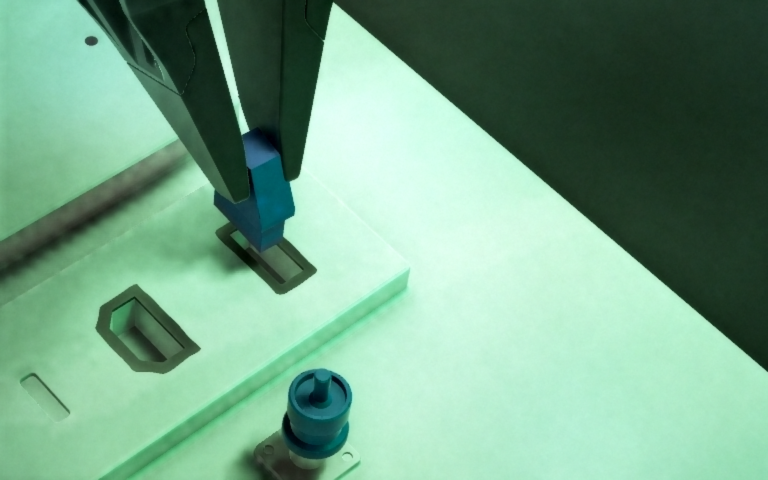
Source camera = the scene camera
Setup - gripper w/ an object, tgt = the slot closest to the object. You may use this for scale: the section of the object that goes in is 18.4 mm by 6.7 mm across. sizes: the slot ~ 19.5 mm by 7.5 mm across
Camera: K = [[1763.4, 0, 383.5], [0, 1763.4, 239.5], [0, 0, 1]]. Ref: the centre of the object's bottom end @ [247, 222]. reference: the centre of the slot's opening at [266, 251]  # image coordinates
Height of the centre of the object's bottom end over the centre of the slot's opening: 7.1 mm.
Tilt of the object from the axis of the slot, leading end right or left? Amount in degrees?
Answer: left, 0.1 degrees
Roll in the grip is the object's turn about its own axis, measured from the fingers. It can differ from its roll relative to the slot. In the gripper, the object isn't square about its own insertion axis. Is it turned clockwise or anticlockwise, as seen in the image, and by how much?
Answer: anticlockwise, 6.4°
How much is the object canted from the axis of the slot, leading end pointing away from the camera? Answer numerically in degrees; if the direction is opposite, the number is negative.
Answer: -1.2
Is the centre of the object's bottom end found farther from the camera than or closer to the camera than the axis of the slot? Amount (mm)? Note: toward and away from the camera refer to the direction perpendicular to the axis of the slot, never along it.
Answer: farther, 2.6 mm
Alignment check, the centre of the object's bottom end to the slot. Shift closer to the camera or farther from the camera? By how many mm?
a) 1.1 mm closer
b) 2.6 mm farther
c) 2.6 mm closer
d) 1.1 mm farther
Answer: c
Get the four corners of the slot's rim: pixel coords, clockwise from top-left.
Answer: [227, 233], [251, 218], [305, 269], [281, 285]
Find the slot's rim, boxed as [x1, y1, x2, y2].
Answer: [227, 218, 305, 285]
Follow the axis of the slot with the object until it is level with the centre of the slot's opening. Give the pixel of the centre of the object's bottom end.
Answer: [246, 241]
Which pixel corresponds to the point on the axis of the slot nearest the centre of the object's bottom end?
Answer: [267, 232]
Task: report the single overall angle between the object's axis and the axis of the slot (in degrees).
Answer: 1.2 degrees
